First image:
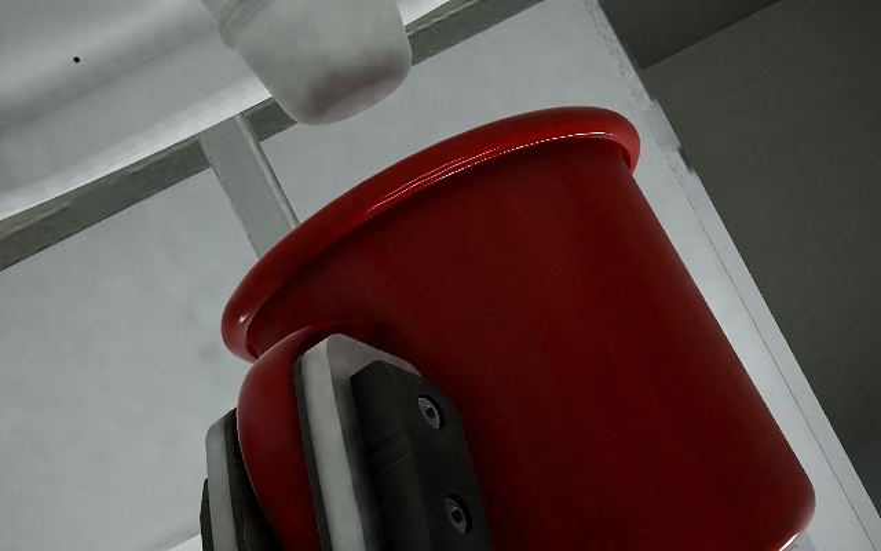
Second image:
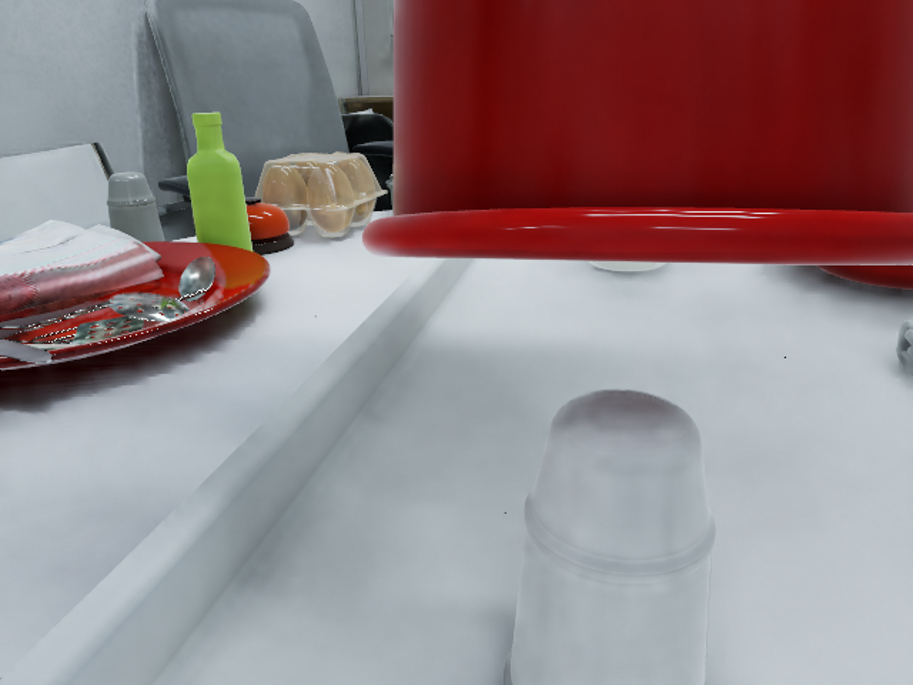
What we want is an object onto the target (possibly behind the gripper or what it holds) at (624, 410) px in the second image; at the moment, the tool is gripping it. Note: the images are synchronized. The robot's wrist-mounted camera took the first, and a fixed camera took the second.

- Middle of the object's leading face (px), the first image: (429, 237)
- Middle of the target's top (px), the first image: (359, 101)
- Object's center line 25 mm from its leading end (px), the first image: (485, 344)
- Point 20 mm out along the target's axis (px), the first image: (404, 189)
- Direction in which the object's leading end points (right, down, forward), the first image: [-0.44, -0.85, 0.27]
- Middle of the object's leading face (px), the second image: (636, 257)
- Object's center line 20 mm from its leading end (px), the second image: (641, 135)
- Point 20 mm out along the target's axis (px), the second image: (631, 311)
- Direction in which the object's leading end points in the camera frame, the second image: [-0.01, 0.99, 0.15]
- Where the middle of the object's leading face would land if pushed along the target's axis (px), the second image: (625, 419)
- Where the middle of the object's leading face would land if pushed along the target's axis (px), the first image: (360, 105)

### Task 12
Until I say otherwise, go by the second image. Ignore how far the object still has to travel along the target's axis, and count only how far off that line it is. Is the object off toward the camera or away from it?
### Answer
toward

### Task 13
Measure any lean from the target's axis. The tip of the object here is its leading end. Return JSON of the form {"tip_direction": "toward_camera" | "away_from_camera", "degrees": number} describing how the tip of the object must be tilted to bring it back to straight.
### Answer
{"tip_direction": "away_from_camera", "degrees": 13}

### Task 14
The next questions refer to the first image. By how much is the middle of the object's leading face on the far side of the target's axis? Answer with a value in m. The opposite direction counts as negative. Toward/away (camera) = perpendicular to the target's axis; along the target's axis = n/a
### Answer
+0.0035

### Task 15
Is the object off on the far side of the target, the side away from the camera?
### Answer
Yes
